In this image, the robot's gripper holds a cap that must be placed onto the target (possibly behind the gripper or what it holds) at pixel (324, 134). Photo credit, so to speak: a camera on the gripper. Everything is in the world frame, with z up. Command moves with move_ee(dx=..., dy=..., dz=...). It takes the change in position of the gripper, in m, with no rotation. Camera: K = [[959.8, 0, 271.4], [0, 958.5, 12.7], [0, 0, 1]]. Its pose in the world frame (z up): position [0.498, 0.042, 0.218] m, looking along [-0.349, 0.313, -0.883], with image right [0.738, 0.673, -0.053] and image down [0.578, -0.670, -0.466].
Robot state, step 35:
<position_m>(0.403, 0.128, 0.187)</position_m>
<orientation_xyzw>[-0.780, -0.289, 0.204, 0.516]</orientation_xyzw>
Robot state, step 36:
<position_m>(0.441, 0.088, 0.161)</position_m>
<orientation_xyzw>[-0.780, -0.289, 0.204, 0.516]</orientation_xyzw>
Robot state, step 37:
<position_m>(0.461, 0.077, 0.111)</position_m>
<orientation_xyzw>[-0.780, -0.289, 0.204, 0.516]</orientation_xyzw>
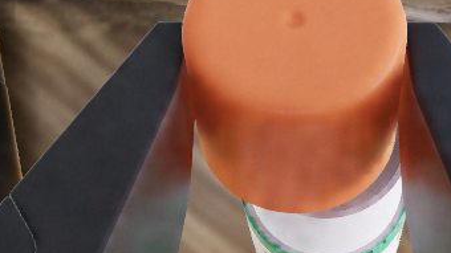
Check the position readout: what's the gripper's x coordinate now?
0.461 m
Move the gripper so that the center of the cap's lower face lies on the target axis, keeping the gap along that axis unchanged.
move_ee(dx=0.003, dy=0.002, dz=0.000)
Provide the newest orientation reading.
[-0.780, -0.289, 0.204, 0.516]
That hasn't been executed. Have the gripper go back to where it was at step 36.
move_ee(dx=-0.020, dy=0.011, dz=0.050)
